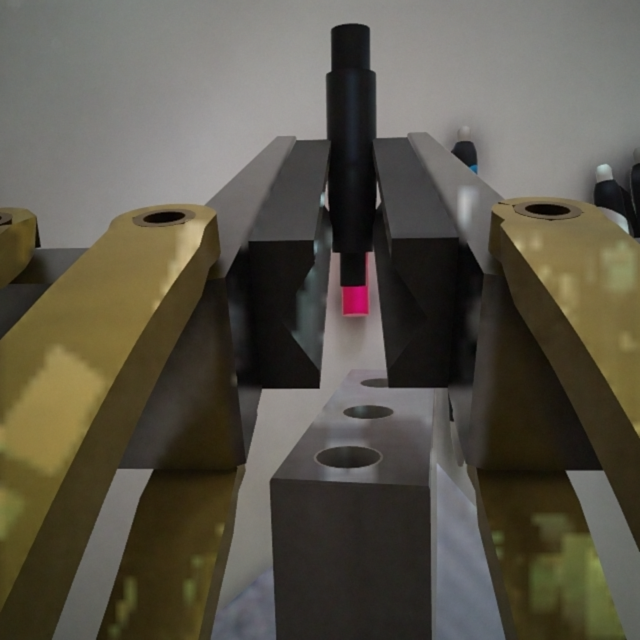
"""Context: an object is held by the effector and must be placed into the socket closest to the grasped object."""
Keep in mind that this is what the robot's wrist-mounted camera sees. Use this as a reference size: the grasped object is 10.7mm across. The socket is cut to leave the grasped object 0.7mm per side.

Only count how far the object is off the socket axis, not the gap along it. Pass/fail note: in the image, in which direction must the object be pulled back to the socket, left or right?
Right
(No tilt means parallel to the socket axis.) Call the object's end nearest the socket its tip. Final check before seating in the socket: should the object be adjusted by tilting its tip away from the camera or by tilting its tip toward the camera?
It should be adjusted by tilting its tip 2° toward the camera.
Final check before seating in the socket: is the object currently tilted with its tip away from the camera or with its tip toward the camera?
It is tilted with its tip 2° away from the camera.
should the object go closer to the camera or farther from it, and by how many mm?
farther from the camera, 7.4 mm
